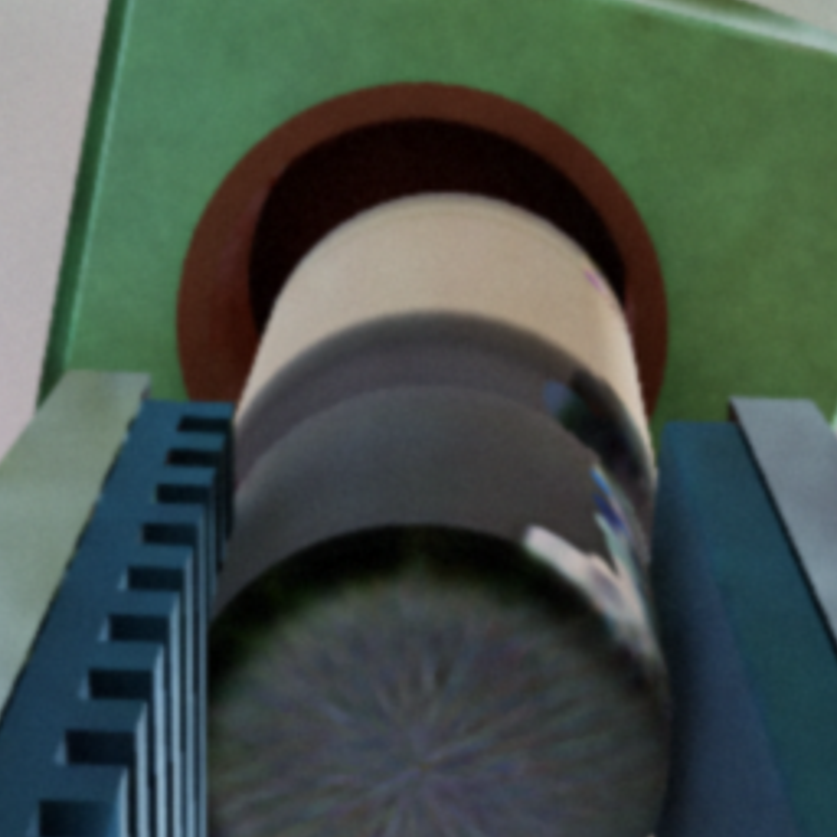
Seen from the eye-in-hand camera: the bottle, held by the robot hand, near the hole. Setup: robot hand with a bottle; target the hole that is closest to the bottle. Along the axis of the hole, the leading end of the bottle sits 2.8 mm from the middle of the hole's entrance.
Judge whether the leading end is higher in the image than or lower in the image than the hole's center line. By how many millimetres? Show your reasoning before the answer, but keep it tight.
Leading end at (447, 373), hole at (420, 336)
Gap along the axis ≈ 2.8 mm
Pushed straight in, it lands at (449, 363)
Its miss has a component of 27.5 px toward the bottom of the picture
Scale that way ≈ 14.66 px/mm
Offset = 27.5 / 14.66 = 1.9 mm
=> lower, 1.9 mm
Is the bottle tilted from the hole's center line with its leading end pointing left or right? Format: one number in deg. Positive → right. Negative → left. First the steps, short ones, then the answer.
Leading end at (447, 373)
50 mm back along its center line: (424, 685)
If it were straight, that would be at (385, 642)
The difference has a component of 38.6 px right
At about 23.48 px/mm, that's 38.6 / 23.48 = 1.6 mm
Its tail end leans asin(1.6 / 50) = 2° that way, so its leading end points left
=> -2
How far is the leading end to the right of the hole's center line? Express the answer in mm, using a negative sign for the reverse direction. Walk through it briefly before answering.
Leading end at (447, 373), hole at (420, 336)
Gap along the axis ≈ 2.8 mm
Pushed straight in, it lands at (449, 363)
Its miss has a component of 28.9 px right
Scale that way ≈ 14.86 px/mm
Offset = 28.9 / 14.86 = 1.9 mm
=> 1.9
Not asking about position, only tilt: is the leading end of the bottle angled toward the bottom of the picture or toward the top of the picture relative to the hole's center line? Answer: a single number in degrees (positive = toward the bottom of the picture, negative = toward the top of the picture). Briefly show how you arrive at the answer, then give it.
Leading end at (447, 373)
50 mm back along its center line: (424, 685)
If it were straight, that would be at (385, 642)
The difference has a component of 42.0 px toward the bottom of the picture
At about 21.91 px/mm, that's 42.0 / 21.91 = 1.9 mm
Its tail end leans asin(1.9 / 50) = 2° that way, so its leading end points toward the top of the picture
=> -2
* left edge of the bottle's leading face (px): (264, 372)
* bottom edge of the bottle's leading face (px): (447, 545)
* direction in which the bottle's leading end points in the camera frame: [0.03, -0.38, 0.93]
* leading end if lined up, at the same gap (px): (417, 345)
